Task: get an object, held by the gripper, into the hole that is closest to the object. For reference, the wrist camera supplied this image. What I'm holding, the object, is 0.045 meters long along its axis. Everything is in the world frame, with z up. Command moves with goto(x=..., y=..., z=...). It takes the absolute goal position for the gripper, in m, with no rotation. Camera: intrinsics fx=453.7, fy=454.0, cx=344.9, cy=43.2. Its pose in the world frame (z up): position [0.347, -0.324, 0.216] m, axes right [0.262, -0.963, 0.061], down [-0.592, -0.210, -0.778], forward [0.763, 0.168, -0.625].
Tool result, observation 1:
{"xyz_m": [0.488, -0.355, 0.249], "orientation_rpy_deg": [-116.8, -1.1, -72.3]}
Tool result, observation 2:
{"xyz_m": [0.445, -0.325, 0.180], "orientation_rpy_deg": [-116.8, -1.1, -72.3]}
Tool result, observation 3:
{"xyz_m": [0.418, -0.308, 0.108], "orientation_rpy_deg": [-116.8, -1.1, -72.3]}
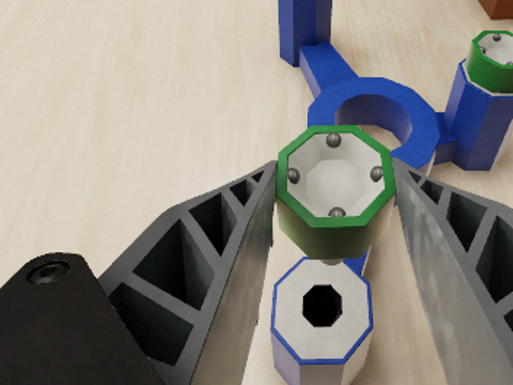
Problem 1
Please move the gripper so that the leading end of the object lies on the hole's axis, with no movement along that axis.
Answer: goto(x=0.414, y=-0.307, z=0.108)

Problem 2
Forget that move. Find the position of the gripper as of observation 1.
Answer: [0.488, -0.355, 0.249]

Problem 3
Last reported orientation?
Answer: [-116.8, -1.1, -72.3]
